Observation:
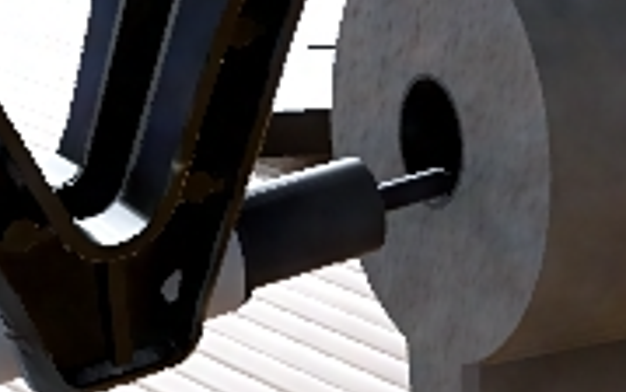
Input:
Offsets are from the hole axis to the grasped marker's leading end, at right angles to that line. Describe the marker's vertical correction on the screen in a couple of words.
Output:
Move it up

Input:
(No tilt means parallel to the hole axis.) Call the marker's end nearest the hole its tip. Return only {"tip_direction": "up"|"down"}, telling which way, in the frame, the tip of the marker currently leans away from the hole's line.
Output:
{"tip_direction": "up"}

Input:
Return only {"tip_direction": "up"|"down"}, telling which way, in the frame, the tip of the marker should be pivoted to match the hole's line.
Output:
{"tip_direction": "down"}

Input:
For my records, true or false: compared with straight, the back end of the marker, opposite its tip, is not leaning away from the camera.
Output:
False

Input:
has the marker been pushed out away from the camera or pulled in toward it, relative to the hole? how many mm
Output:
pulled in toward the camera, 4 mm

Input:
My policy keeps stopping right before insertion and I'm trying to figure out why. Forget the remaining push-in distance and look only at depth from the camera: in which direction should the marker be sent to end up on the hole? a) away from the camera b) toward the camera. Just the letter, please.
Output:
a
